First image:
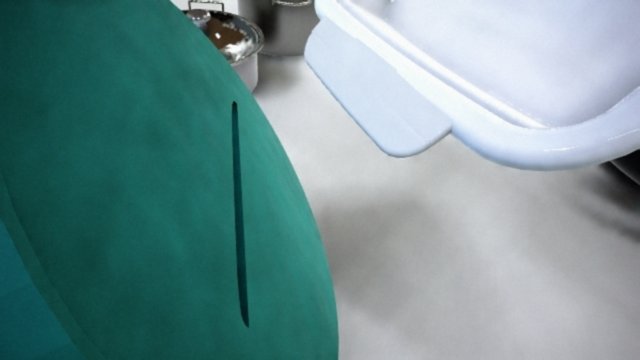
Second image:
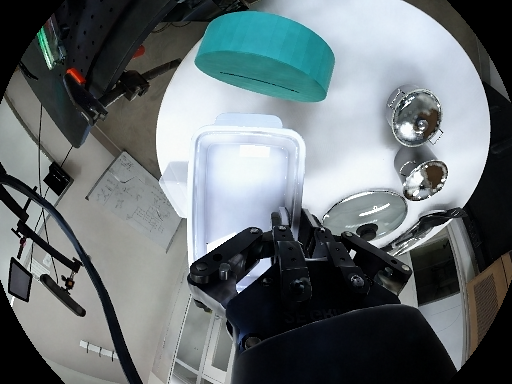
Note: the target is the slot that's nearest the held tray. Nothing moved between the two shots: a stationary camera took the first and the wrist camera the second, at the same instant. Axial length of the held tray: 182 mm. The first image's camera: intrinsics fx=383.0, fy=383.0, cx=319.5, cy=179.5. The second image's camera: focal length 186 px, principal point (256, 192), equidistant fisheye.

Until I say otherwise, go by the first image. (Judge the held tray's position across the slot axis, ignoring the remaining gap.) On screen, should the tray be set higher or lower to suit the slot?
lower
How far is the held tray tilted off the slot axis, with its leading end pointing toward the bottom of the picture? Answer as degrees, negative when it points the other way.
17
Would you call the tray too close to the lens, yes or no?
Yes
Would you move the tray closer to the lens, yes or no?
No
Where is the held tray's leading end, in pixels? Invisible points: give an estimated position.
(336, 100)
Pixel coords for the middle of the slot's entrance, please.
(237, 183)
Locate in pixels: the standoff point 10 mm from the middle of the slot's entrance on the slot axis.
(270, 167)
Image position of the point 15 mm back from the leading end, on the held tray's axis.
(385, 51)
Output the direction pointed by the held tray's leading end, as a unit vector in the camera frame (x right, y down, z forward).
[-0.71, 0.67, 0.21]
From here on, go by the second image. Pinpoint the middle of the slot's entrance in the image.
(259, 80)
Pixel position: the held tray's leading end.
(249, 113)
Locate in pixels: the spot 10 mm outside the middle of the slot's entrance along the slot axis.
(256, 90)
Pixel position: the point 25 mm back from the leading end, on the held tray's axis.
(246, 141)
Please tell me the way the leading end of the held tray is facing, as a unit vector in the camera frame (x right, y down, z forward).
[0.07, -0.99, -0.10]
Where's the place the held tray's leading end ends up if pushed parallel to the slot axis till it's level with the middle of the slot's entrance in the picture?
(259, 78)
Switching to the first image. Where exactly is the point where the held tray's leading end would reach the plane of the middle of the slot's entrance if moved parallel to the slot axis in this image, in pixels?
(215, 162)
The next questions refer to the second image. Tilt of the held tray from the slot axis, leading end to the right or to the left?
Left
